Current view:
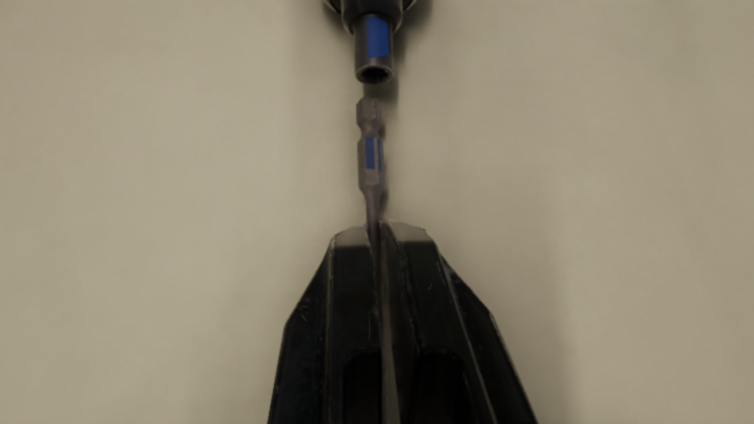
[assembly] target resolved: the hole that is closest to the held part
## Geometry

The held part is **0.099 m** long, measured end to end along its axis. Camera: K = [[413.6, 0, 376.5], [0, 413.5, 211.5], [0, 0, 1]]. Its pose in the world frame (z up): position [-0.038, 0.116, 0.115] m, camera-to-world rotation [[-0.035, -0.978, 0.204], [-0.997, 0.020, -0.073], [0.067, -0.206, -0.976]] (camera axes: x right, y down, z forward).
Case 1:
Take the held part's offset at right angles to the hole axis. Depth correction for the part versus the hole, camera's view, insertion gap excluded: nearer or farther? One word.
nearer

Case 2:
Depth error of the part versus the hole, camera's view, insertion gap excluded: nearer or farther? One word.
farther

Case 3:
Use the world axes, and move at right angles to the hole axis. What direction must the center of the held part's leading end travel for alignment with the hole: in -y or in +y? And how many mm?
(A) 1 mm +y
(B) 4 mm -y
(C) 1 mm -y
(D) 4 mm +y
C

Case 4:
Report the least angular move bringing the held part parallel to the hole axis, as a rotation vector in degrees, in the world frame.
[0, -2, 0]

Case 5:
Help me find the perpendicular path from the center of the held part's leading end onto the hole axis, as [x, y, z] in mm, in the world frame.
[0.0, -1.2, 8.6]

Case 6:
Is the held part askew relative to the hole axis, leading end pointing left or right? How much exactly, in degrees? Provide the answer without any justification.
0°

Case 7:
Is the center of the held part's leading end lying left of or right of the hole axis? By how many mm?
2 mm left

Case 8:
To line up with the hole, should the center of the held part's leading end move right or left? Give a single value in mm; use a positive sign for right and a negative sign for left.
2

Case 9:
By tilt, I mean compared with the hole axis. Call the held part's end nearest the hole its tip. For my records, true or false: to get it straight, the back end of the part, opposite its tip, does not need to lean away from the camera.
False
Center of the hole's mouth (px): [374, 75]
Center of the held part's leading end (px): [368, 101]
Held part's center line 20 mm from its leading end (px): [371, 168]
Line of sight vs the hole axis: 60°
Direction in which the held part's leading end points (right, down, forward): [-0.04, -0.97, 0.25]
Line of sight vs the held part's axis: 61°
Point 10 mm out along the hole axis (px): [375, 110]
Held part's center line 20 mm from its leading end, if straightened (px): [370, 169]
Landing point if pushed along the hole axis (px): [368, 91]
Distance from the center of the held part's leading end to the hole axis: 9 mm
